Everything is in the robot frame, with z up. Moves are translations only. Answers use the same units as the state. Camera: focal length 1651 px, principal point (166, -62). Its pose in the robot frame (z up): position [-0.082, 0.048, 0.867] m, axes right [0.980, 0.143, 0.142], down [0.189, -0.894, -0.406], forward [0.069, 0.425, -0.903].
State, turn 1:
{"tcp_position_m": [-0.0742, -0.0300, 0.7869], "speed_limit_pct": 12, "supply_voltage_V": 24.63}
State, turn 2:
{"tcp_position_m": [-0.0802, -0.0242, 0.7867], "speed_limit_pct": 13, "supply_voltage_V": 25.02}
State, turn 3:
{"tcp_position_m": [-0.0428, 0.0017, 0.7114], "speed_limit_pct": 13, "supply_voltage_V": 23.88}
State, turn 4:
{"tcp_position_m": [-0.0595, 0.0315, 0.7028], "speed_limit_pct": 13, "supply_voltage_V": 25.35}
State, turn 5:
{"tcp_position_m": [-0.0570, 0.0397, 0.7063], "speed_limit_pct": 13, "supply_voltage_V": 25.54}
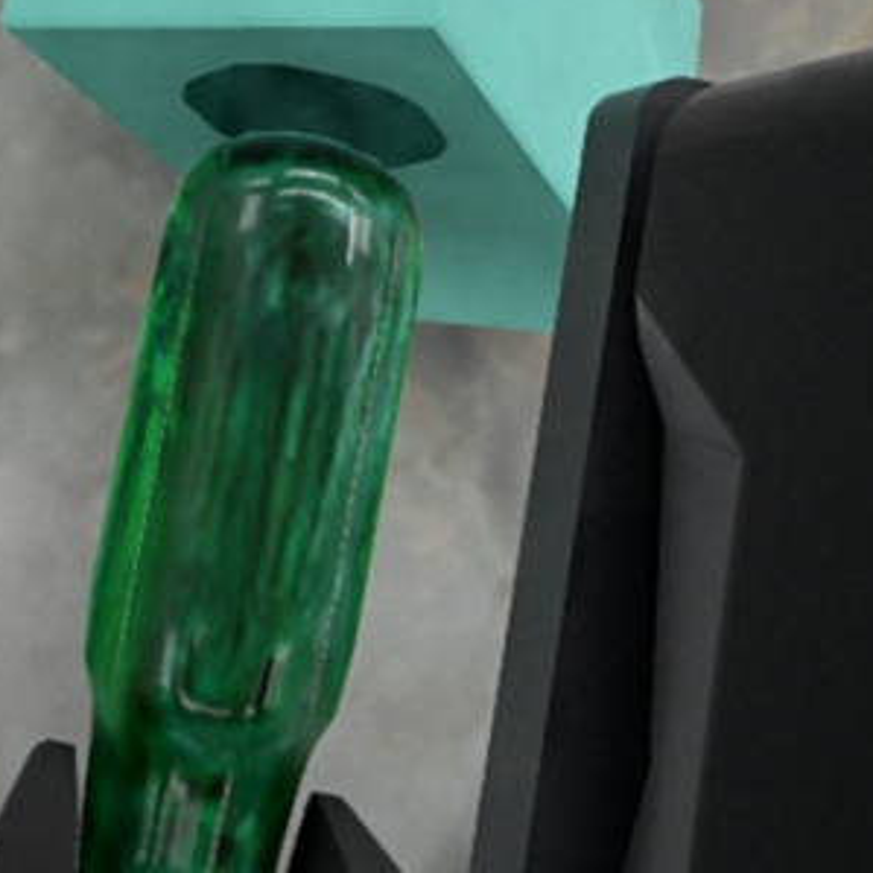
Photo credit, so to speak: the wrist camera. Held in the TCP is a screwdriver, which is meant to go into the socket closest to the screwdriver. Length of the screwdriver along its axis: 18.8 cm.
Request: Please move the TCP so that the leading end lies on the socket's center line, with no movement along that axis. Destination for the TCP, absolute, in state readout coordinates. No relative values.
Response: [-0.0570, 0.0397, 0.7047]
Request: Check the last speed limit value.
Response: 13%
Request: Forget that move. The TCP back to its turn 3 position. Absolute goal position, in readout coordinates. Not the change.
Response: [-0.0428, 0.0017, 0.7114]
